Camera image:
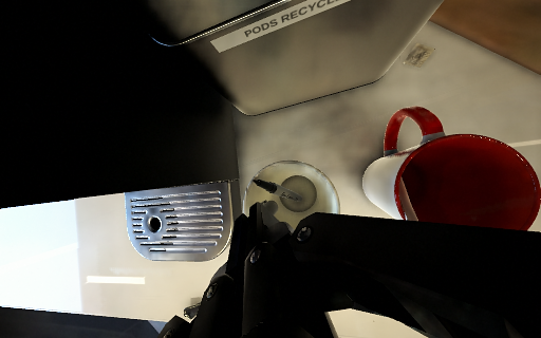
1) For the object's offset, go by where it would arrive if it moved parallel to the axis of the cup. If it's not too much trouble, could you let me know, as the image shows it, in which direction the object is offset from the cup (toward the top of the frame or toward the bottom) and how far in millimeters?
Toward the top of the frame, 3.3 mm
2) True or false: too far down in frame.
False
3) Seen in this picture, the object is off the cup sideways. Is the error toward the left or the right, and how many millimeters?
Toward the left, 12.8 mm
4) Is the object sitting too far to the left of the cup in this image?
Yes
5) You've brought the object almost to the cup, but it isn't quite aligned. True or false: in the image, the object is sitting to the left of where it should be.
True
